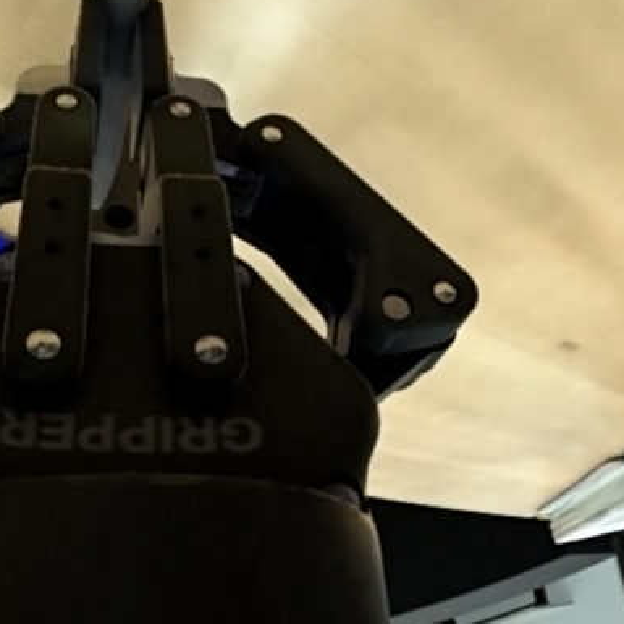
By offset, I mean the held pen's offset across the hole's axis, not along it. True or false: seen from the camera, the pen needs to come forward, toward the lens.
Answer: False
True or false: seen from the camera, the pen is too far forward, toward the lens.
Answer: True
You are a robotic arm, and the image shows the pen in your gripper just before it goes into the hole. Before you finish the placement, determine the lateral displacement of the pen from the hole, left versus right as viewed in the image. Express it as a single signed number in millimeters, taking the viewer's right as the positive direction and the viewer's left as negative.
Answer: -8 mm
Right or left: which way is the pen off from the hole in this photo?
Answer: It's off to the left.
